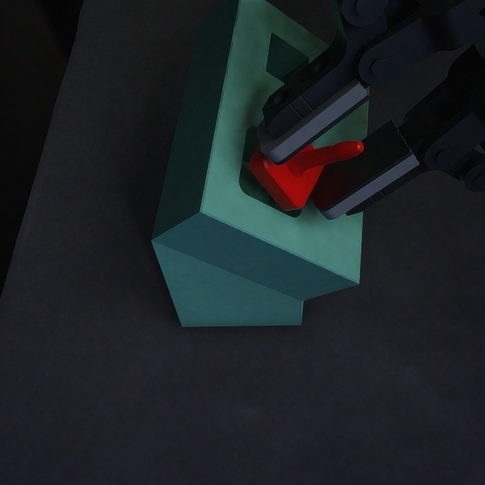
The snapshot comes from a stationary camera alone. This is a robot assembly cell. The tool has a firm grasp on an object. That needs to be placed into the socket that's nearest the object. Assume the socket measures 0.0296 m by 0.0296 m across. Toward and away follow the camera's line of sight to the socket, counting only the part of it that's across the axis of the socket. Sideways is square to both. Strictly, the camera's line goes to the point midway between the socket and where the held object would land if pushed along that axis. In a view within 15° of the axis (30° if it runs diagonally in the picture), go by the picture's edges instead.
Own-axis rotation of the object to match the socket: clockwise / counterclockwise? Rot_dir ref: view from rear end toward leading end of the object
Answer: counterclockwise
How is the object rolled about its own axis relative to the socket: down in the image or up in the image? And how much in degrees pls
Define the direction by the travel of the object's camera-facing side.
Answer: up, 19°
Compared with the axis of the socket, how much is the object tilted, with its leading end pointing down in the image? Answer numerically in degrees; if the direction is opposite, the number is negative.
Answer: -12
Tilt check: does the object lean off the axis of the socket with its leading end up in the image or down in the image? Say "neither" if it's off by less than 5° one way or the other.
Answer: up
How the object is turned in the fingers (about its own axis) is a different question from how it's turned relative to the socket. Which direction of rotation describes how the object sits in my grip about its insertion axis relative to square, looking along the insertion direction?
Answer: Clockwise
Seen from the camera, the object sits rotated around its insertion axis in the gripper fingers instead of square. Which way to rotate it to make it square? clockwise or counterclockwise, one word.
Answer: counterclockwise
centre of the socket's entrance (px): [274, 171]
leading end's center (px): [280, 166]
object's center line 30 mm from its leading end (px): [345, 150]
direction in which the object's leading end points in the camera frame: [-0.67, 0.08, 0.74]
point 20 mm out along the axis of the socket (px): [310, 150]
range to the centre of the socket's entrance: 22.0 cm
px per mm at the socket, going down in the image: 2.7
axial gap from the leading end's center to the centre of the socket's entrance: 4.4 mm
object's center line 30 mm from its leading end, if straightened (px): [338, 132]
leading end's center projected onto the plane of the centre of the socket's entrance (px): [272, 171]
